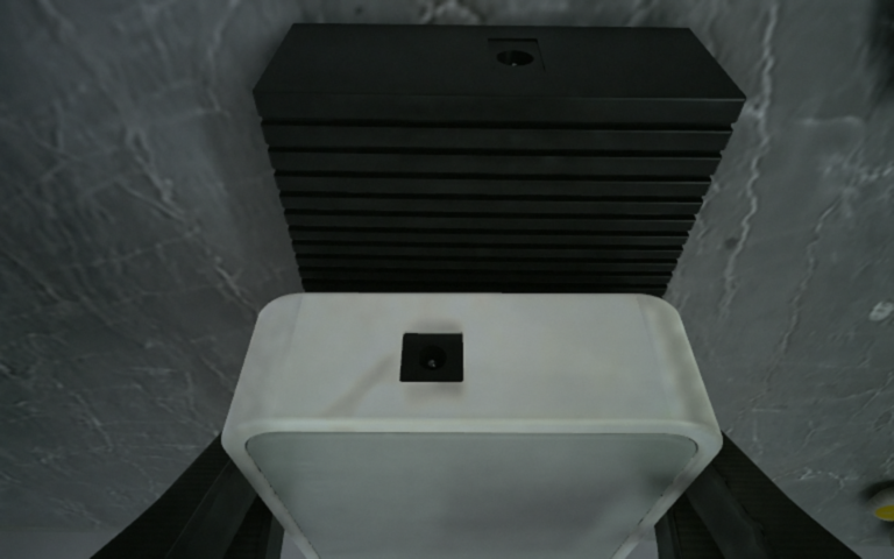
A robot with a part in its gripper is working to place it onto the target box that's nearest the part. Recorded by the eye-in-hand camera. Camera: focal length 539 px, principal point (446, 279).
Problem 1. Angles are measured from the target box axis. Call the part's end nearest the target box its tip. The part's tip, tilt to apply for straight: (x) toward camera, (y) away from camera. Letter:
y
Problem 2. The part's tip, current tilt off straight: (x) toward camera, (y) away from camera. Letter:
x
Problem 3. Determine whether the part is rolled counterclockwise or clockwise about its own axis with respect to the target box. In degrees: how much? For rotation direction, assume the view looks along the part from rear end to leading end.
Counterclockwise, 1°
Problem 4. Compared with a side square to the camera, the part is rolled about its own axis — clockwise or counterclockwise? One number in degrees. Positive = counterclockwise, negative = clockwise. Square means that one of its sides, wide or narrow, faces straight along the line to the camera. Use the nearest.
-1
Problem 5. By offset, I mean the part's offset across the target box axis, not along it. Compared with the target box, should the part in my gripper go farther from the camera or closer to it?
It should go closer to the camera.
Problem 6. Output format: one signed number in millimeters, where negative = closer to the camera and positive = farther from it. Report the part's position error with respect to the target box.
6.8
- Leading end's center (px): (463, 433)
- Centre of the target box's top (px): (476, 392)
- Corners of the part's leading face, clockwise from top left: (246, 287), (693, 288), (577, 510), (345, 508)
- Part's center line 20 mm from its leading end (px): (464, 527)
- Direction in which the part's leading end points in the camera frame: [0.01, -0.75, 0.66]
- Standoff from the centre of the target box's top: 6.2 mm
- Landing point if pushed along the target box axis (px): (463, 409)
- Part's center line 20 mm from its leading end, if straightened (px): (464, 524)
